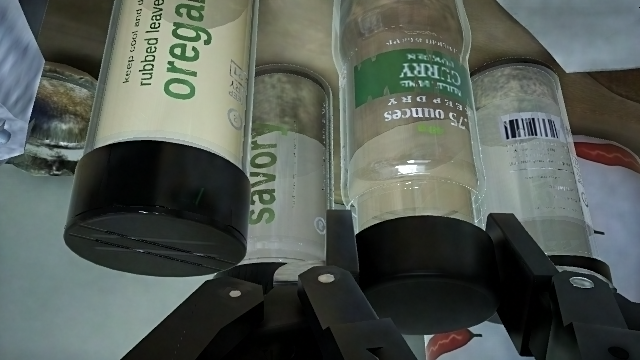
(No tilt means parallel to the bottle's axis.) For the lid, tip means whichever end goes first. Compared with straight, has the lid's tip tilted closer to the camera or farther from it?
Farther from the camera.

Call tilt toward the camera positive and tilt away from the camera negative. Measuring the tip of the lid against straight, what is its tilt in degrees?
-7°

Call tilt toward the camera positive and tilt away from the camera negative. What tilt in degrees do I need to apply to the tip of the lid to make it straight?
+7°
